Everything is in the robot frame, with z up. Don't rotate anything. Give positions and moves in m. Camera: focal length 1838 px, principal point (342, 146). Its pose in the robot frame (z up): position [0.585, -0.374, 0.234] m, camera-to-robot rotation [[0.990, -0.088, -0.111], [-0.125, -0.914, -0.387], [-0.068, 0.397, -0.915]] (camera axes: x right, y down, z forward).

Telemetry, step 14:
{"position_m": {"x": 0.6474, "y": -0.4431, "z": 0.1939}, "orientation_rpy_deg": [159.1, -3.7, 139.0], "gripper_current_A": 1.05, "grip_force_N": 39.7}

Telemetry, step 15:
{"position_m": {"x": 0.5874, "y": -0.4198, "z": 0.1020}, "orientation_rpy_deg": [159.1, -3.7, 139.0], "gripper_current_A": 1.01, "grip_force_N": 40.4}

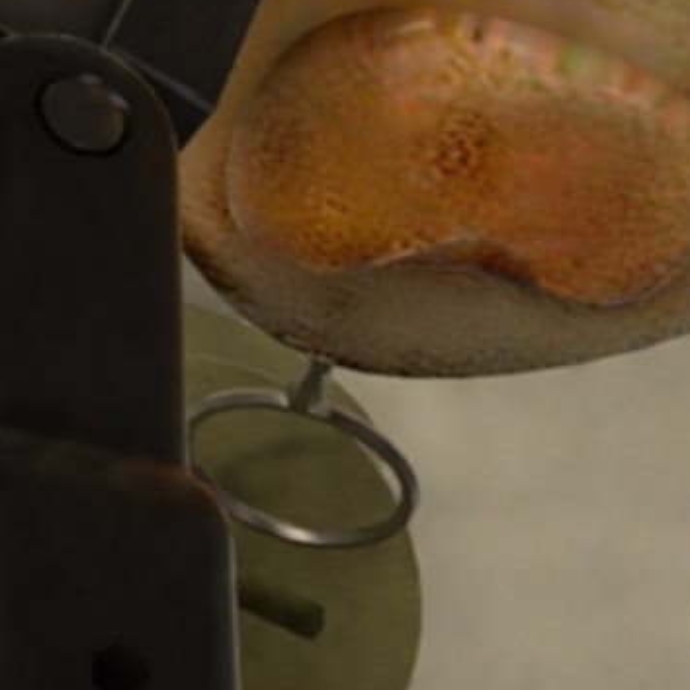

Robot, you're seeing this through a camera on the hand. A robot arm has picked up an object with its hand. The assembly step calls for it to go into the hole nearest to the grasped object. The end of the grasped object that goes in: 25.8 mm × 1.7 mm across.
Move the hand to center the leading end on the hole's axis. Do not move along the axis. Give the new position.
{"x": 0.5838, "y": -0.4211, "z": 0.1077}

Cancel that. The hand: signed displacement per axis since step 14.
{"x": -0.0600, "y": 0.0233, "z": -0.0919}
